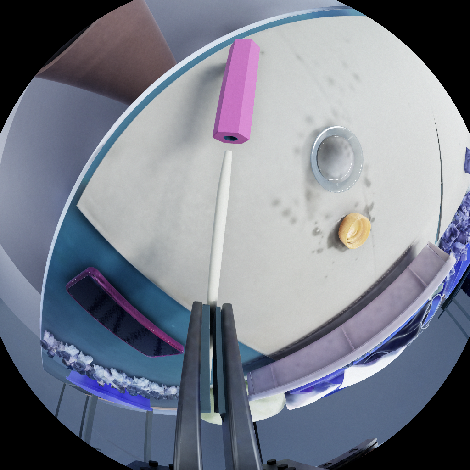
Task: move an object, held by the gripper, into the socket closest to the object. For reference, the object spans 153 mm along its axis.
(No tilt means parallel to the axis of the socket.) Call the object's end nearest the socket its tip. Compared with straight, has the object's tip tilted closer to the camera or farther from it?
Farther from the camera.
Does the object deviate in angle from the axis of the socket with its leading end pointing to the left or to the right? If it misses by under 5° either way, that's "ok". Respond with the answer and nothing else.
ok
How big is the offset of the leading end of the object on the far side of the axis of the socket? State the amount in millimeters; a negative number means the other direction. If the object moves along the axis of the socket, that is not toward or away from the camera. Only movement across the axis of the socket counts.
0
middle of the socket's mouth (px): [230, 138]
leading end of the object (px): [228, 150]
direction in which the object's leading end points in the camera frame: [0.12, -0.99, -0.10]
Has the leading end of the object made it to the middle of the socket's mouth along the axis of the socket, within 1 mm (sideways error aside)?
no
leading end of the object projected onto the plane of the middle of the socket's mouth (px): [230, 138]
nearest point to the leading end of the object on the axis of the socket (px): [228, 150]
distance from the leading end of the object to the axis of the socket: 0 mm
